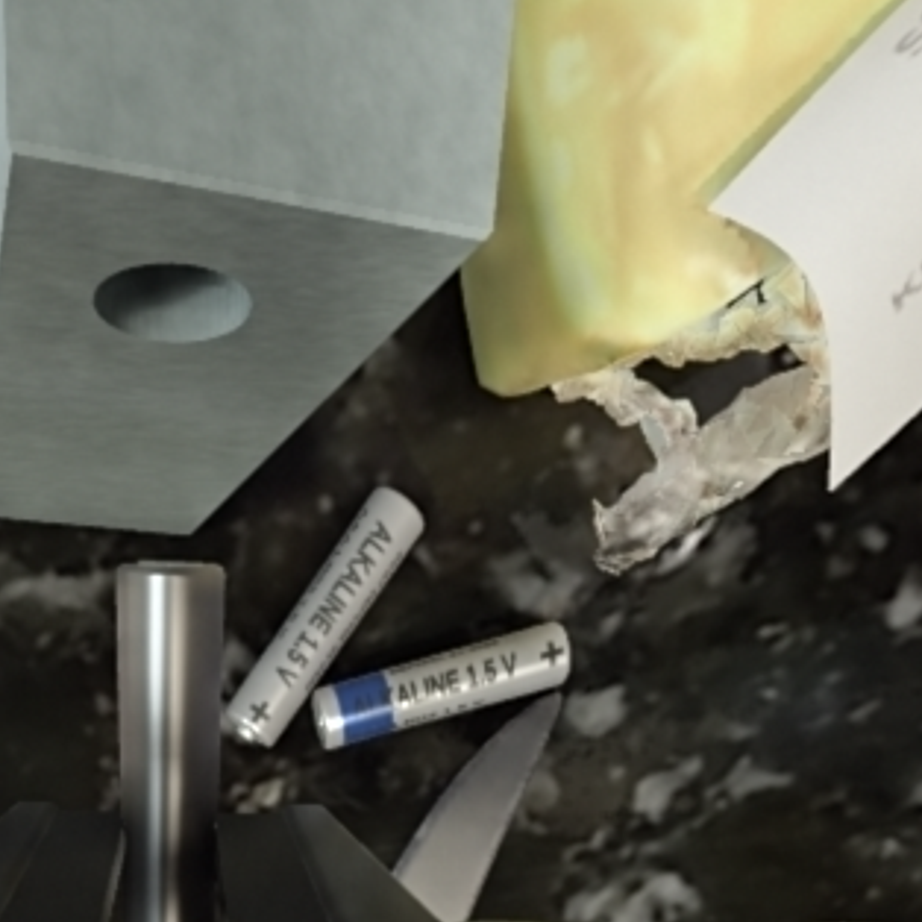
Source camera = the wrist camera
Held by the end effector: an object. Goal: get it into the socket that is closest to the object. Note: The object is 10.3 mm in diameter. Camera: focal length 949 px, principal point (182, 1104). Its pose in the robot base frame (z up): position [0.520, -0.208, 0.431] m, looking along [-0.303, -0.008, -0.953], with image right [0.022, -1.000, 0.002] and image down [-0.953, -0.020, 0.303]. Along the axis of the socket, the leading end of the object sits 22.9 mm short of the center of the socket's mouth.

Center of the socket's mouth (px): (172, 305)
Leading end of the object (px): (170, 562)
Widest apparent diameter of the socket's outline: 158 px
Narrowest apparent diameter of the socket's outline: 79 px
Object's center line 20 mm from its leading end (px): (169, 781)
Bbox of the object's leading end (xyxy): [116, 561, 225, 563]
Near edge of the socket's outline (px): (172, 262)
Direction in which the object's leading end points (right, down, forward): [0.01, -0.86, -0.50]
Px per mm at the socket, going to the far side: 5.3
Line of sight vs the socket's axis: 67.6 degrees
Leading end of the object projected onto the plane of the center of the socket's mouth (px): (175, 267)
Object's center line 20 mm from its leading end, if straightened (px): (167, 785)
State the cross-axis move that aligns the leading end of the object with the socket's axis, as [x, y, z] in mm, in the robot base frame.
[0.0, 0.3, -6.6]
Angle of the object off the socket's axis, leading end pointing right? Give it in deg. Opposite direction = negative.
-0.8
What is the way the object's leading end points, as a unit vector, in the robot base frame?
[0.98, 0.01, 0.22]
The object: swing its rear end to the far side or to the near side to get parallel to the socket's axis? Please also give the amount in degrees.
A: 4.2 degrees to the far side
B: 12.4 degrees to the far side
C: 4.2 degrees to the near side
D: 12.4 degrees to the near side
D
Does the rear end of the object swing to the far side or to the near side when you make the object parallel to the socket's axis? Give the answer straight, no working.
Near side
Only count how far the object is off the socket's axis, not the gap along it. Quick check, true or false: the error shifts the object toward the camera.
True
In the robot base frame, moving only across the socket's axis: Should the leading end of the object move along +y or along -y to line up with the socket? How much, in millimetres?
0 mm
